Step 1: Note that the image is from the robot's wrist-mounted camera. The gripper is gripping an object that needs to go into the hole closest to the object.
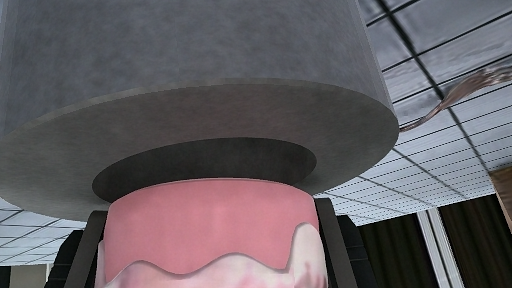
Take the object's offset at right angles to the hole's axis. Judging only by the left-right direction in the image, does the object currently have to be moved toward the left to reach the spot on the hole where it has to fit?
Yes
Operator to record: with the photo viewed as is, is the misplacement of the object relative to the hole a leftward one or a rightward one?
Rightward
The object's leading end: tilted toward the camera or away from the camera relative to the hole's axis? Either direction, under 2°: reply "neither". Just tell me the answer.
neither
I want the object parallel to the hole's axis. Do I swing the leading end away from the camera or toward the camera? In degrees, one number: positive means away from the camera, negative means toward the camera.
-0.6
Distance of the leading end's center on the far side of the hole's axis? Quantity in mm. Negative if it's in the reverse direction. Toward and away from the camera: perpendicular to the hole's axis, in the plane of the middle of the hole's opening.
5.0
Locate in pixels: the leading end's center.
(214, 205)
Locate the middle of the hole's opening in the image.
(210, 182)
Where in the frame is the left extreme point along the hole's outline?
(97, 196)
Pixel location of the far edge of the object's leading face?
(216, 224)
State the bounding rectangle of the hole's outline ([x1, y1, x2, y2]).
[91, 137, 316, 210]
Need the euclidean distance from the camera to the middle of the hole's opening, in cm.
11.8 cm
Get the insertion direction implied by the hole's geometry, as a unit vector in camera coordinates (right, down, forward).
[-0.15, -0.92, 0.37]
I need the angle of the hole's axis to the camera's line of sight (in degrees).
73.1°
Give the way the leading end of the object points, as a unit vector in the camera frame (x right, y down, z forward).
[-0.07, -0.92, 0.39]
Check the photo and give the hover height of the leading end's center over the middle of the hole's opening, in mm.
6.4 mm
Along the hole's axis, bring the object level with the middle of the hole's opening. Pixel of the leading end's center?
(212, 186)
